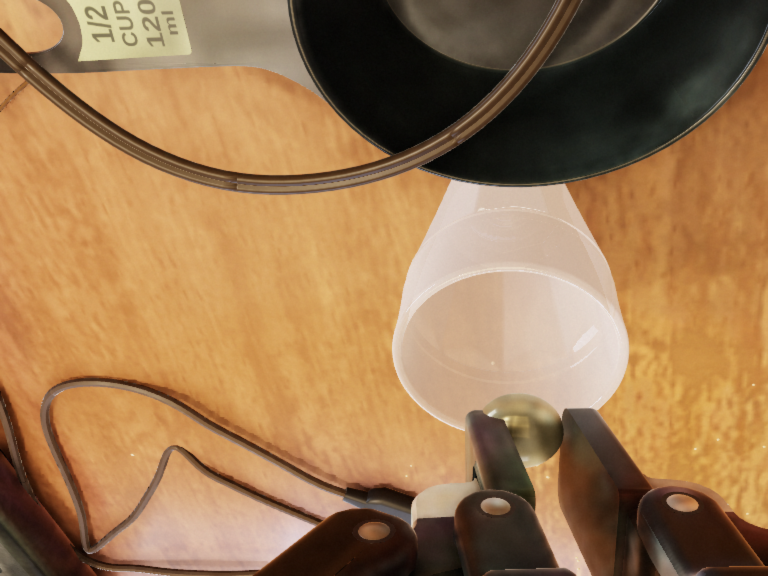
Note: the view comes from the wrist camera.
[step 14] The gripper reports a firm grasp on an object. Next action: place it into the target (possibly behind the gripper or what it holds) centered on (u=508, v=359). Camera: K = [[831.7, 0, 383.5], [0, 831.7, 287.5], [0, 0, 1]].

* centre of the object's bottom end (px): [519, 418]
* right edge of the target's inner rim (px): [620, 358]
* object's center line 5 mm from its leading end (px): [519, 436]
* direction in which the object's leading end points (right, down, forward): [0.13, -0.57, 0.81]
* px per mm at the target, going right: 4.7
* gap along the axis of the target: 17 mm
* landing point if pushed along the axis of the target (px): [517, 361]
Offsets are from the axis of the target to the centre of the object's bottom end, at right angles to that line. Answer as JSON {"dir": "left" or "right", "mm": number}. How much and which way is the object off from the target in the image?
{"dir": "right", "mm": 2}
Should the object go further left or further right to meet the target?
left
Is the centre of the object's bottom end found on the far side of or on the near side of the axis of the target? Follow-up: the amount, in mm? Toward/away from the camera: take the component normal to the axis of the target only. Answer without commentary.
far side, 1 mm
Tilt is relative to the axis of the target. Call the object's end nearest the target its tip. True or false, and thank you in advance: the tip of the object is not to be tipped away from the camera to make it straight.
True
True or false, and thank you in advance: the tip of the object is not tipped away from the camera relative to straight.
False
